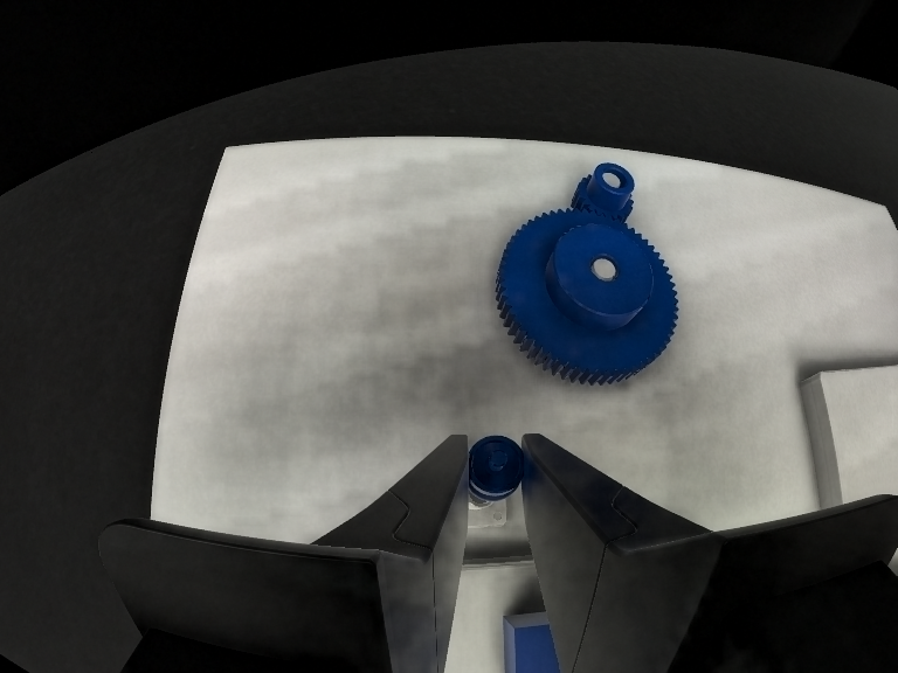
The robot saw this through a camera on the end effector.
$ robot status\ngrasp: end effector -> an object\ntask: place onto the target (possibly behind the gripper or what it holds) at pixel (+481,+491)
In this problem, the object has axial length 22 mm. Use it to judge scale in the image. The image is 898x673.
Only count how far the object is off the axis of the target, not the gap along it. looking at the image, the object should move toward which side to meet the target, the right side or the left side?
the left side
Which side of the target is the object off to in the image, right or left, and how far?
Right, 2 mm
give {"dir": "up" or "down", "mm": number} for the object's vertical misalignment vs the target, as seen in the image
{"dir": "up", "mm": 4}
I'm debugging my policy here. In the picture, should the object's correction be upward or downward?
Downward
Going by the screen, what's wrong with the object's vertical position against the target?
It's high
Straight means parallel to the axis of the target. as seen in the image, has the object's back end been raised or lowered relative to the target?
it's been raised.
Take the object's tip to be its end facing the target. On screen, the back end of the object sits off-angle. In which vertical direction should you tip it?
Down
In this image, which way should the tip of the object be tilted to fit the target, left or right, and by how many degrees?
Left, 5 degrees
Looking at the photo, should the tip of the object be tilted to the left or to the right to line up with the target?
To the left.
